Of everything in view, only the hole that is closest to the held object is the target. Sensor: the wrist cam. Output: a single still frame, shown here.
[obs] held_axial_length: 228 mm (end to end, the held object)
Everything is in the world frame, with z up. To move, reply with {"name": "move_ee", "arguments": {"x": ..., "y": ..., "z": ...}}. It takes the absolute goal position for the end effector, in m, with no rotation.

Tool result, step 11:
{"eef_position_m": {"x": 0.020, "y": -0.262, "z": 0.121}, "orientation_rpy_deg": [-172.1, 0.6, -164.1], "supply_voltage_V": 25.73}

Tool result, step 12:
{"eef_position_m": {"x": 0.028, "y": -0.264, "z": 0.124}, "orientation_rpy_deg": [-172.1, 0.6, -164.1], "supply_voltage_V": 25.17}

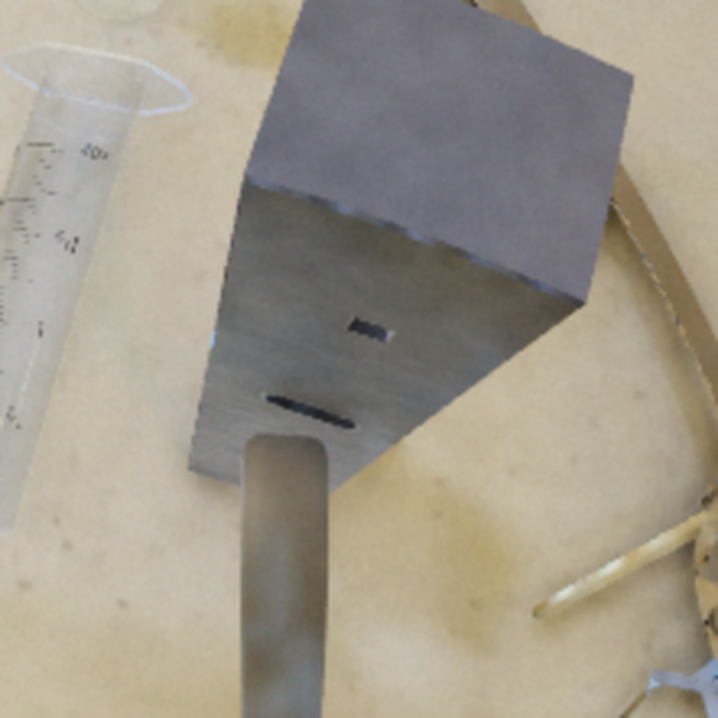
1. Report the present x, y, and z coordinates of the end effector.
{"x": 0.028, "y": -0.264, "z": 0.124}

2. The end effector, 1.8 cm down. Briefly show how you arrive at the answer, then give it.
Now at {"x": 0.028, "y": -0.264, "z": 0.124}
Move by {"x": 0.000, "y": 0.000, "z": -0.018}
x: 0.028 + 0.000 = 0.028
y: -0.264 + 0.000 = -0.264
z: 0.124 - 0.018 = 0.106
Answer: {"name": "move_ee", "arguments": {"x": 0.028, "y": -0.264, "z": 0.106}}
